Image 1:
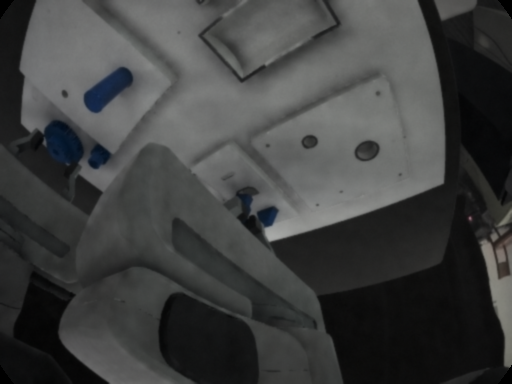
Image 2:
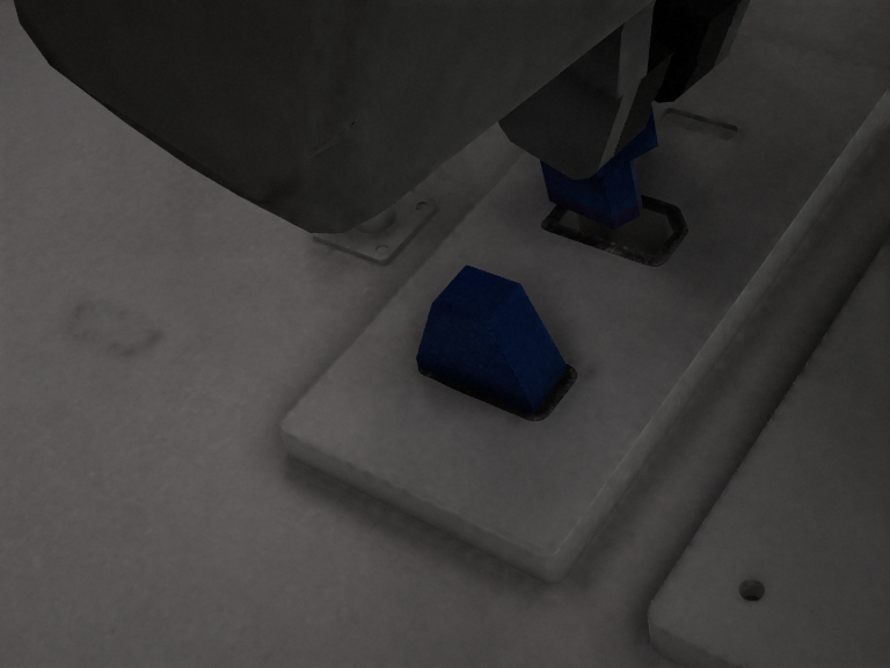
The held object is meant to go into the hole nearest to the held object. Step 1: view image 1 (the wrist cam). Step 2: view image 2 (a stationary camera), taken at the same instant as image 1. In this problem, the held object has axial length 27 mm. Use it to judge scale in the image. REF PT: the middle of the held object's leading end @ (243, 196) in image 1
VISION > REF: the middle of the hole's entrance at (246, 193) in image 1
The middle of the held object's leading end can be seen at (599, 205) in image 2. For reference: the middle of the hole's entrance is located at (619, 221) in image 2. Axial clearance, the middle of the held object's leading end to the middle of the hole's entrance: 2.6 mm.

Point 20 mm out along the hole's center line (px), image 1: (244, 209)
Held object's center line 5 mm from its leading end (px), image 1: (242, 200)
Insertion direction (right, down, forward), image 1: [0.08, -0.77, 0.64]
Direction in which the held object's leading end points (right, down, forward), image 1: [0.33, -0.73, 0.60]
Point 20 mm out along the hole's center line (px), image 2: (609, 127)
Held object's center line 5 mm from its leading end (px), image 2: (594, 179)
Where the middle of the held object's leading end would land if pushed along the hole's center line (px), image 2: (601, 216)
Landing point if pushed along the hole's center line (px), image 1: (244, 194)
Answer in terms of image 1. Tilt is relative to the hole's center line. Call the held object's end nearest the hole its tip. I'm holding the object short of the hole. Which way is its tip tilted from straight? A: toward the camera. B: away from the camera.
A
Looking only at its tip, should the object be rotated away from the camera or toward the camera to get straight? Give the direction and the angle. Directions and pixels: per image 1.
Away from the camera, 2°
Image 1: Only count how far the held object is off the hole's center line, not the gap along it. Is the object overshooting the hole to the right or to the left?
left
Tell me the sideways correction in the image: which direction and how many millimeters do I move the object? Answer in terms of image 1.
Right, 2 mm
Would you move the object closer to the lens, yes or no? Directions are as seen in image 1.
Yes
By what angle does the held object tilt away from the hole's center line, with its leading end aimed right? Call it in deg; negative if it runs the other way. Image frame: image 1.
14
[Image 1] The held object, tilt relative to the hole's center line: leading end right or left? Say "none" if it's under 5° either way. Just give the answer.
Right
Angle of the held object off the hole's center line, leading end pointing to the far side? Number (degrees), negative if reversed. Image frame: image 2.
-14
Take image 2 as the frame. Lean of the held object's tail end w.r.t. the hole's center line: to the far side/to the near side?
Far side
